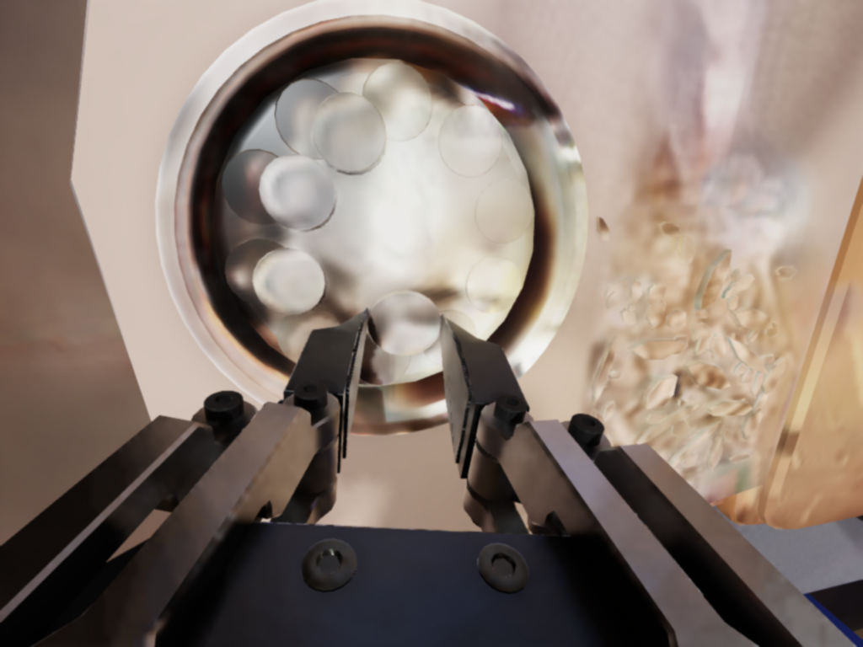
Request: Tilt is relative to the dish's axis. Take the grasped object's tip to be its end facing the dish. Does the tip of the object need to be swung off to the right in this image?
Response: No.
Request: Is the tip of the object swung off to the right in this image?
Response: Yes.
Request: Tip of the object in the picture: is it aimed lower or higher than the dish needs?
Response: higher
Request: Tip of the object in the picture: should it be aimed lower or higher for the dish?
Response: lower
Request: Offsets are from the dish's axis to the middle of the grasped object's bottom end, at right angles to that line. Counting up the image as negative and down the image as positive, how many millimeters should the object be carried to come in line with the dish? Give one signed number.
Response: -23 mm
